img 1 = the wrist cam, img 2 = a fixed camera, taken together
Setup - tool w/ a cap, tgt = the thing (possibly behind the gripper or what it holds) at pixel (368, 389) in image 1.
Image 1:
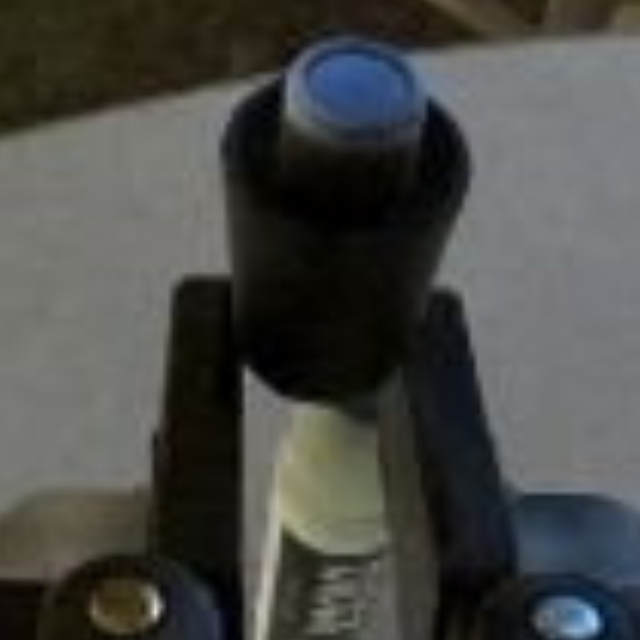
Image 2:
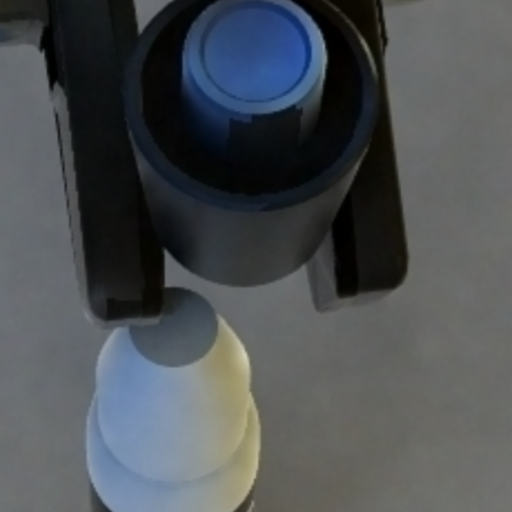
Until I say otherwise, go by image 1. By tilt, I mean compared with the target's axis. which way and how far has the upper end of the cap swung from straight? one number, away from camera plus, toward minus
+9°

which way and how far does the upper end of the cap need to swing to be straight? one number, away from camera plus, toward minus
-9°

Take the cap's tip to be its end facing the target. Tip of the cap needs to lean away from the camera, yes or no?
Yes

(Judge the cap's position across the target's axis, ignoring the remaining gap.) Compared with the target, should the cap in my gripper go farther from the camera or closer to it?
It should go farther from the camera.

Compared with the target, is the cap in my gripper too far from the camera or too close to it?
It's too close to the camera.

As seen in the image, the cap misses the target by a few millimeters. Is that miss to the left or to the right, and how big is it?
To the left, 5 mm
